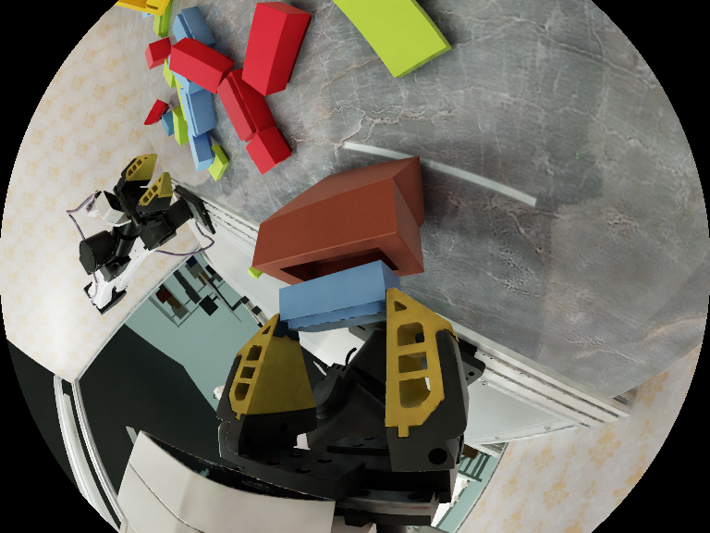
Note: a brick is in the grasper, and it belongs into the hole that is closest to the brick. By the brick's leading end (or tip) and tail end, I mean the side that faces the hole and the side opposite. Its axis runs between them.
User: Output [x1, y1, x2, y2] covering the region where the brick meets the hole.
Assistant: [190, 160, 420, 390]
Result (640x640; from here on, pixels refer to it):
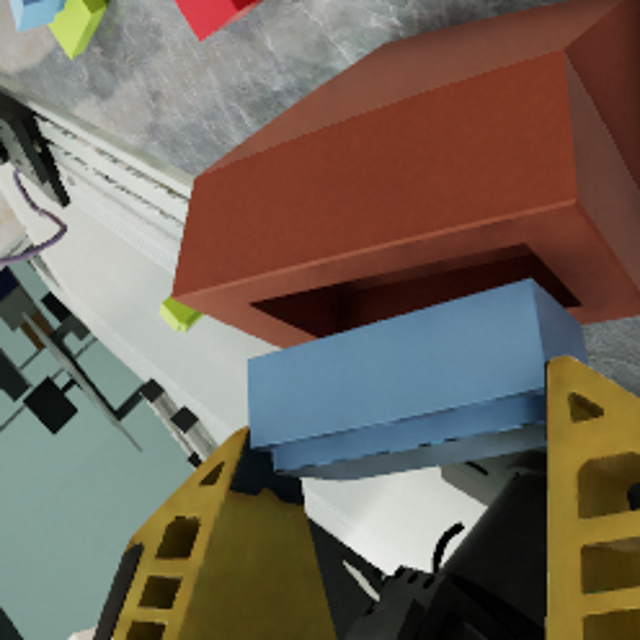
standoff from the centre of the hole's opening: 8.2 mm
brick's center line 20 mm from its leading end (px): (422, 437)

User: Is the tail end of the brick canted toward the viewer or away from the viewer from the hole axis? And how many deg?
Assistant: 0°

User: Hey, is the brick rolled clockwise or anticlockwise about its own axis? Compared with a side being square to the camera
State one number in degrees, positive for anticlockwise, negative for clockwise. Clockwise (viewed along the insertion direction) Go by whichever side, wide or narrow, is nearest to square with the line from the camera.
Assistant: 27

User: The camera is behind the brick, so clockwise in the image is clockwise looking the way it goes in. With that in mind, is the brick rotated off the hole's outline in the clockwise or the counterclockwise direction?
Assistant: It's rotated off in the clockwise direction.
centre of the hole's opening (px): (411, 304)
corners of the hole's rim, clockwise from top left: (246, 303), (525, 242), (583, 305), (335, 346)
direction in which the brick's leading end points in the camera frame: [-0.12, -0.92, 0.37]
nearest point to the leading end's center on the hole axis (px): (410, 342)

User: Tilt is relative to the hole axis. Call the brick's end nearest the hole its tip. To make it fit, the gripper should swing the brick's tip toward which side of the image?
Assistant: Right

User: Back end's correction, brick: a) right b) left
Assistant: b
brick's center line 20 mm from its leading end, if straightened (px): (410, 438)
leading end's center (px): (413, 342)
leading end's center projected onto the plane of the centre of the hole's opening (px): (414, 305)
